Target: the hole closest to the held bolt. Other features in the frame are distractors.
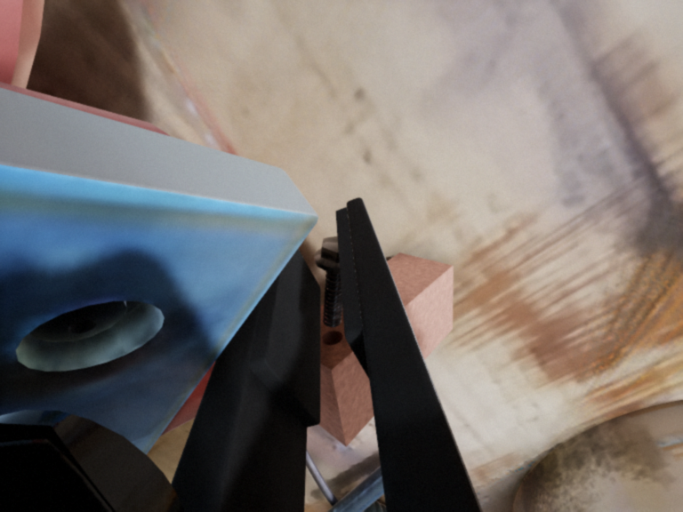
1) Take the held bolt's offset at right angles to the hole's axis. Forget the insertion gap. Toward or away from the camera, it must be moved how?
Toward the camera
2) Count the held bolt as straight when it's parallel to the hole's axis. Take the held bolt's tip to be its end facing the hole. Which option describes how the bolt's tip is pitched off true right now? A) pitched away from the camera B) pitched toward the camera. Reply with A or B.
A
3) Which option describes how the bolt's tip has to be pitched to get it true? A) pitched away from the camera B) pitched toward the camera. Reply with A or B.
B
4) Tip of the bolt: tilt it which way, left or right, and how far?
11° to the right
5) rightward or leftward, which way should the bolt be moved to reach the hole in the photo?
leftward
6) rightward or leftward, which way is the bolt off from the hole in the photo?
rightward
